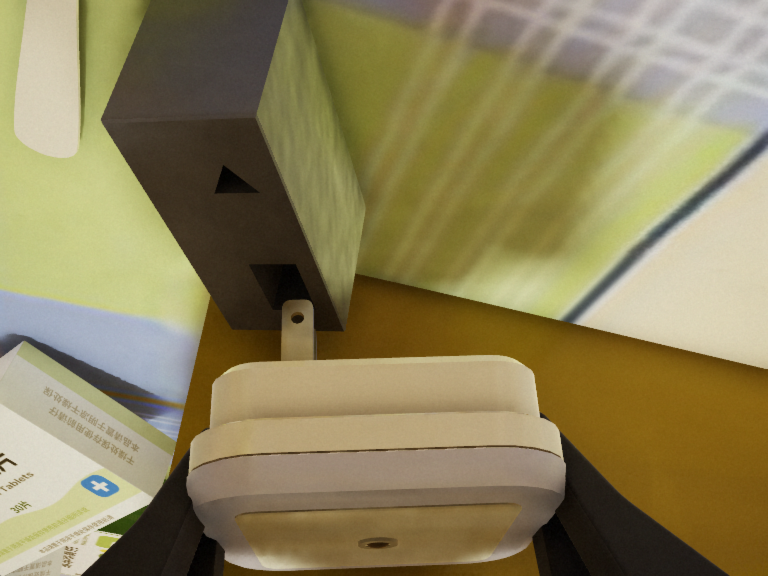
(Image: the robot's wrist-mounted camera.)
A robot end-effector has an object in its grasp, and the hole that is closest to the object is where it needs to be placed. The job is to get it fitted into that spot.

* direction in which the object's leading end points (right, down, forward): [-0.04, -0.88, 0.48]
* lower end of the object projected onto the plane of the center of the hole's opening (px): (303, 298)
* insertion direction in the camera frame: [0.12, -0.83, 0.54]
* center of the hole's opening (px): (283, 288)
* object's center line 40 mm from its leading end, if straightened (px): (263, 494)

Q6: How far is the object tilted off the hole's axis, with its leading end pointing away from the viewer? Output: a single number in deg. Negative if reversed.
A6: -2
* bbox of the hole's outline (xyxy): [248, 264, 316, 310]

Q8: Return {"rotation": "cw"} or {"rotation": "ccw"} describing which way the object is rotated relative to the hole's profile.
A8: {"rotation": "cw"}

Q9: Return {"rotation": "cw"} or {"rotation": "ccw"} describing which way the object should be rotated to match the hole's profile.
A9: {"rotation": "ccw"}

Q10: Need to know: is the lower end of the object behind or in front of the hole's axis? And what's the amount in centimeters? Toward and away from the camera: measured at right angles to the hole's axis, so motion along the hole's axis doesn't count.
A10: behind, 0.26 cm

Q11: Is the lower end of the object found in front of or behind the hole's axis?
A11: behind
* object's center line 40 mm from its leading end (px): (298, 500)

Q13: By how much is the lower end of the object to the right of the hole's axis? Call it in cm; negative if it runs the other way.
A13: +0.46

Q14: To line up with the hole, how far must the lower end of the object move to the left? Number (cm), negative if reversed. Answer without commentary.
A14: +0.46

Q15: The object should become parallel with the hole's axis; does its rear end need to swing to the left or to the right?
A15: left

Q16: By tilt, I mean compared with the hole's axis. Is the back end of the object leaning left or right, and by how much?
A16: Right, 10°

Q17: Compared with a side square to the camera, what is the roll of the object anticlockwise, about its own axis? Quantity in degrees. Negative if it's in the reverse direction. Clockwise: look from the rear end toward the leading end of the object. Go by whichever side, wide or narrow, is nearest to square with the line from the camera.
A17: +4
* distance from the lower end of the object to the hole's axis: 0.53 cm
